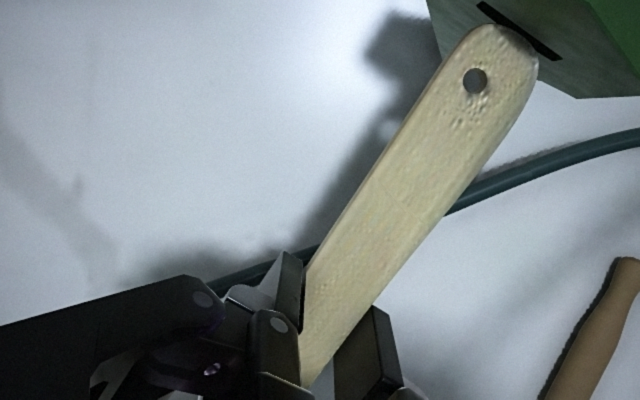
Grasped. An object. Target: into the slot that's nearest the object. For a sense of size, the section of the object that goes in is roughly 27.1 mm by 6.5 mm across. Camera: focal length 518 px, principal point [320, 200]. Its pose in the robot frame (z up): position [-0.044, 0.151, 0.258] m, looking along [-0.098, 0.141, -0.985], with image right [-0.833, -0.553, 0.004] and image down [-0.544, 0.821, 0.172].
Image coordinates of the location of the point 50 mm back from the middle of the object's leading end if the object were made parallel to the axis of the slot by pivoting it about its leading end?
[417, 177]
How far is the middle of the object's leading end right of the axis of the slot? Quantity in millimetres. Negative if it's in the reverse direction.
0.2
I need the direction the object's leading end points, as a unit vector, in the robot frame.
[0.00, -1.00, -0.01]
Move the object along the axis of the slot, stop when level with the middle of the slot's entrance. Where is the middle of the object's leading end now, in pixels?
[521, 28]
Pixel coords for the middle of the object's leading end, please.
[517, 35]
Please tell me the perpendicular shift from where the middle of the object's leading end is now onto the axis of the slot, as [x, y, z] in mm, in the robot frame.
[-0.8, 0.0, -4.4]
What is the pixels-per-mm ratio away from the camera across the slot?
1.1
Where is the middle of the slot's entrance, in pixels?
[518, 32]
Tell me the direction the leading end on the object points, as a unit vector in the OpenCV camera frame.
[0.55, -0.82, -0.13]
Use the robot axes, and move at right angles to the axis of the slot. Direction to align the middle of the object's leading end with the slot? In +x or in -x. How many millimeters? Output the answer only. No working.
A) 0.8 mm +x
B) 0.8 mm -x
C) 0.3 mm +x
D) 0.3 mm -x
B
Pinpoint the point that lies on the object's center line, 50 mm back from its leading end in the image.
[418, 177]
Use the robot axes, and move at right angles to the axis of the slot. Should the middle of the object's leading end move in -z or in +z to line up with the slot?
-z
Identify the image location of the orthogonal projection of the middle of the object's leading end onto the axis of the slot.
[513, 38]
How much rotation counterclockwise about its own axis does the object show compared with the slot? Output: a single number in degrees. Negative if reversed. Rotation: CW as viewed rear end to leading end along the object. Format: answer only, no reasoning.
-5
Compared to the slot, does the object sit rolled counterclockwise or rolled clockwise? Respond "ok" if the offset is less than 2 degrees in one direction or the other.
clockwise
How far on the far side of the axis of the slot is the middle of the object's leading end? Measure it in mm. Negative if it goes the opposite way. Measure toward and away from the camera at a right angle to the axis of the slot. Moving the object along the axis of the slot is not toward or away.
-4.4
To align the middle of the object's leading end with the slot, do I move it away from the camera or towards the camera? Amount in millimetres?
away, 4.4 mm
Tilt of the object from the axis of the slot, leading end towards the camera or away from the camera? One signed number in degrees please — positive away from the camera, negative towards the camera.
1
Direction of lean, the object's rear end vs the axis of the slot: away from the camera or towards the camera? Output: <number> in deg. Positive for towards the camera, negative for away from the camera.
1
